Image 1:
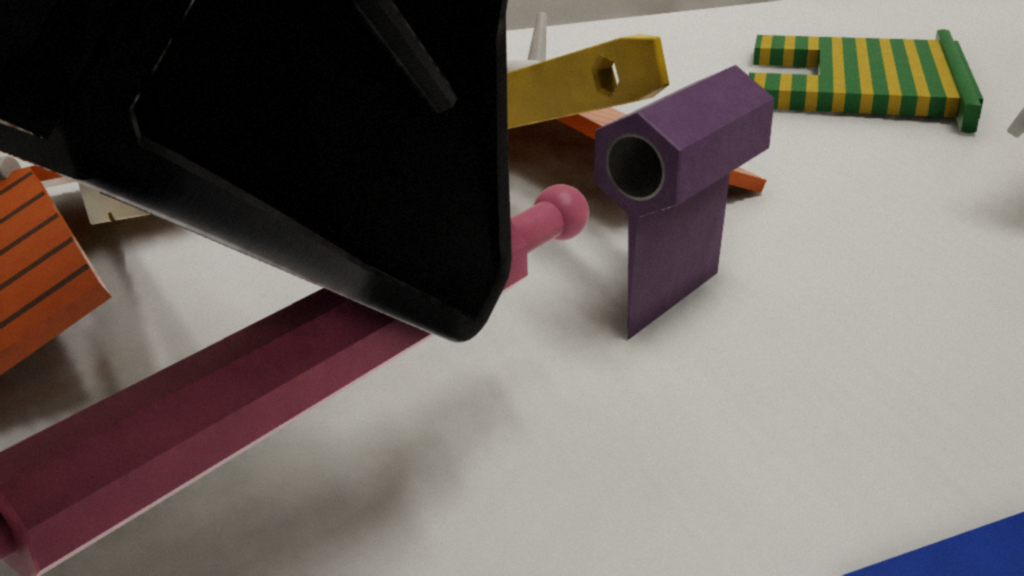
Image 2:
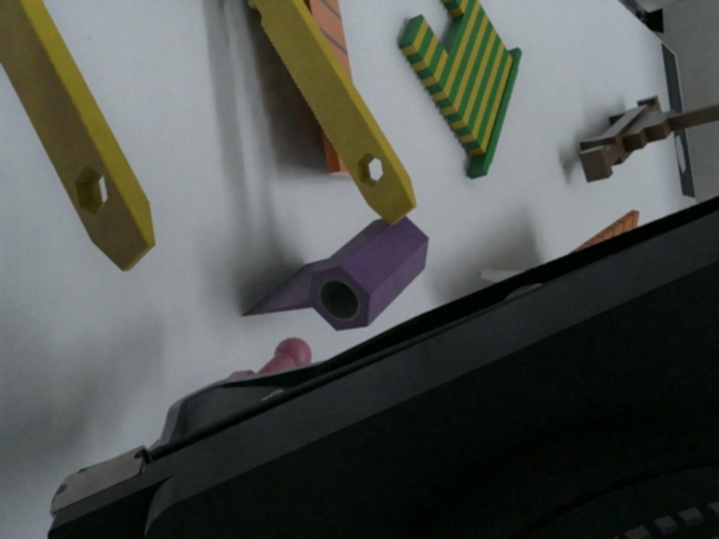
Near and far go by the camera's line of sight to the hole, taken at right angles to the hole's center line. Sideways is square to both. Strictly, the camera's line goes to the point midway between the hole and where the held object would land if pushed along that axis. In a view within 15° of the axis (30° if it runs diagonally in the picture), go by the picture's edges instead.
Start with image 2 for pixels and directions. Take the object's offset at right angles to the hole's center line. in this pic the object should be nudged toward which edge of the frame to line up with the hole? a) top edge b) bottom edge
a
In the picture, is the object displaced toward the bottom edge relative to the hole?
Yes
